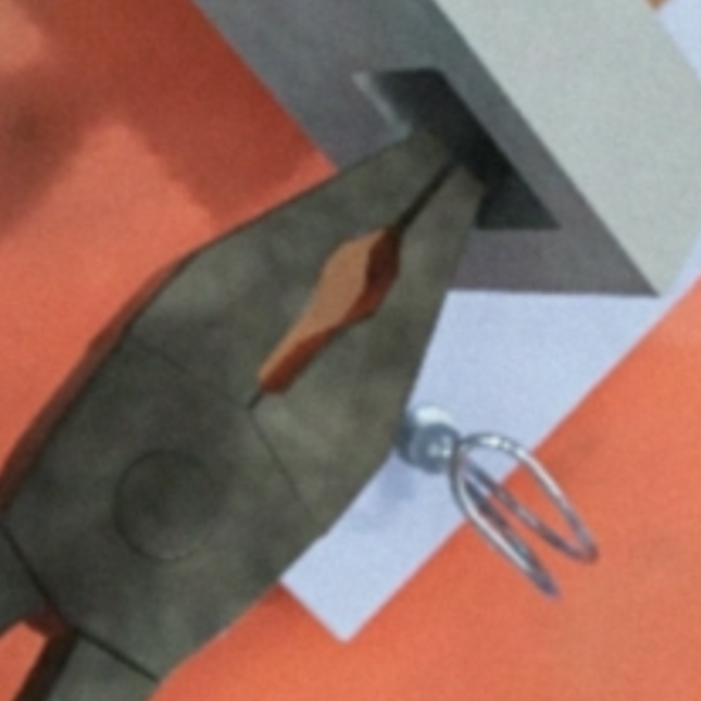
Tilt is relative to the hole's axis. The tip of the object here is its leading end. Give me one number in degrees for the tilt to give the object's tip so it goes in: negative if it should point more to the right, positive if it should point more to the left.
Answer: +8°
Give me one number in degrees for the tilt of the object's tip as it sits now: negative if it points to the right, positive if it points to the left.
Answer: -8°
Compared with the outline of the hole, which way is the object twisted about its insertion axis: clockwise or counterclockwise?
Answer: It's twisted counterclockwise.
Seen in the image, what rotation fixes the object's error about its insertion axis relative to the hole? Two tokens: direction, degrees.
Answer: clockwise 19
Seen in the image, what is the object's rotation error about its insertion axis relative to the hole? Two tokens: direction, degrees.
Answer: anticlockwise 19
